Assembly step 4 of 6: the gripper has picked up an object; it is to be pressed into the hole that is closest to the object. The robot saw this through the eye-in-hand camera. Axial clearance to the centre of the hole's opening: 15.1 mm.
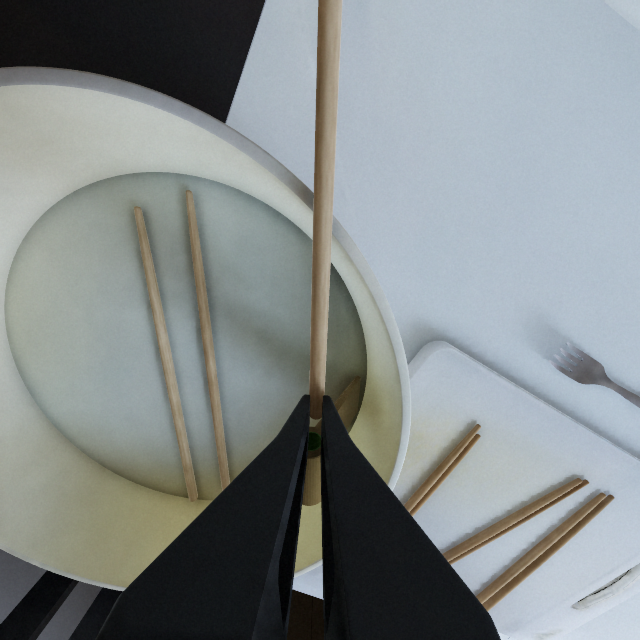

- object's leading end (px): (316, 415)
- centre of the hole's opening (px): (310, 440)
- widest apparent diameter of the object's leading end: 15 px
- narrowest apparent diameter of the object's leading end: 10 px
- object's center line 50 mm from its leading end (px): (319, 311)
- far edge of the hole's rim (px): (310, 432)
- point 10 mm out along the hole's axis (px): (310, 423)
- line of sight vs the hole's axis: 44.6°
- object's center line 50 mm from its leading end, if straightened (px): (318, 310)
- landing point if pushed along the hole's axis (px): (315, 441)
